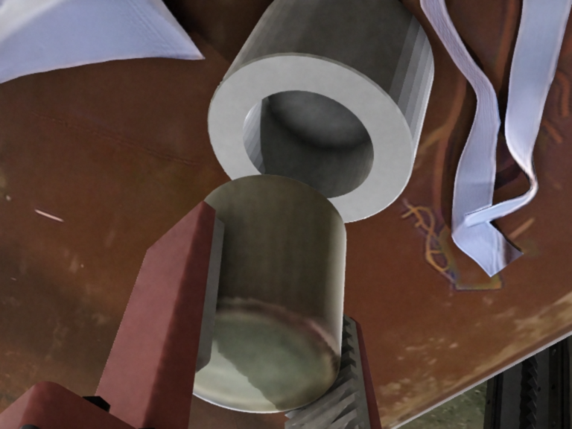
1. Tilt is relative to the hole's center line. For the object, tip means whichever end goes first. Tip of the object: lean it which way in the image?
Right
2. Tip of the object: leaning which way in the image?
Left
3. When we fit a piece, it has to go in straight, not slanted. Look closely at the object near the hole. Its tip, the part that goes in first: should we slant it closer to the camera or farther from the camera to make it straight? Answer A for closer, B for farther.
A
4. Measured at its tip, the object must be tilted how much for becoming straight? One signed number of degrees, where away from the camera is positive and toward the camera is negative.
-7°
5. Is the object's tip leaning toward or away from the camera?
It's leaning away from the camera.
